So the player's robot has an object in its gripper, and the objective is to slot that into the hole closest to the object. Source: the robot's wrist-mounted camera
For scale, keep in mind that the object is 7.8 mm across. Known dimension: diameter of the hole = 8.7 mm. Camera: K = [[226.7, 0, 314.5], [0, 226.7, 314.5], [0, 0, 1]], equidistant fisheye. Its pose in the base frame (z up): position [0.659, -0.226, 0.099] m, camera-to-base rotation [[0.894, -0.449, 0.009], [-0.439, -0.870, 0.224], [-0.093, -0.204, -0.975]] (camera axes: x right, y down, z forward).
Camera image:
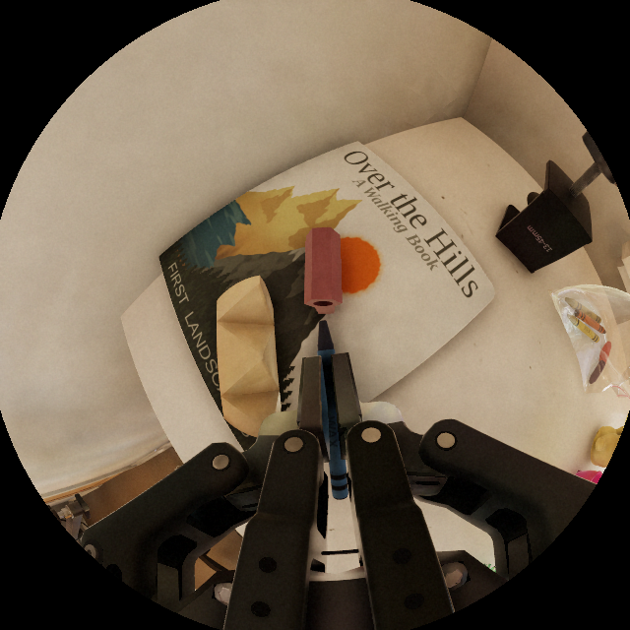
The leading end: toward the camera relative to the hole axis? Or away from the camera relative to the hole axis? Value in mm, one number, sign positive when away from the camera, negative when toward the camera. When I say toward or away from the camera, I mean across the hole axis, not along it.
1.7

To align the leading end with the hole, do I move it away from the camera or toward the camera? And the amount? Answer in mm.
toward, 1.7 mm

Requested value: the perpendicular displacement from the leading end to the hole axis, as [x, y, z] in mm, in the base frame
[0.2, -0.1, 1.7]

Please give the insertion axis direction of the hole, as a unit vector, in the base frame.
[0.45, 0.89, 0.00]

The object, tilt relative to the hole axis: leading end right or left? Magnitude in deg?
left, 6°

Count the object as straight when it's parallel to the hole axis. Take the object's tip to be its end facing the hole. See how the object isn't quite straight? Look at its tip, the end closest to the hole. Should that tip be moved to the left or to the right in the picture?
Right

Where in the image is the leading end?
(322, 320)

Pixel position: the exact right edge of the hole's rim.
(333, 303)

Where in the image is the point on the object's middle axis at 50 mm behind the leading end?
(334, 432)

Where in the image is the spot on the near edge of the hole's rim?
(323, 301)

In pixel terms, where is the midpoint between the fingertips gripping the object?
(328, 373)

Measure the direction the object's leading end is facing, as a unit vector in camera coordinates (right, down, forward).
[-0.10, -0.98, 0.19]

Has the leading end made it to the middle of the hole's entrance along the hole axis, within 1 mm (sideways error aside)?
no

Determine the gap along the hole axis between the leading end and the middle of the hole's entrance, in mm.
7.3 mm

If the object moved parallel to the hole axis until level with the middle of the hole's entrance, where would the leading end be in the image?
(322, 304)

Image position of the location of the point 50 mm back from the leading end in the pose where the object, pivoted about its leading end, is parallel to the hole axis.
(321, 433)

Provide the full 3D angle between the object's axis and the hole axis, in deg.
6°
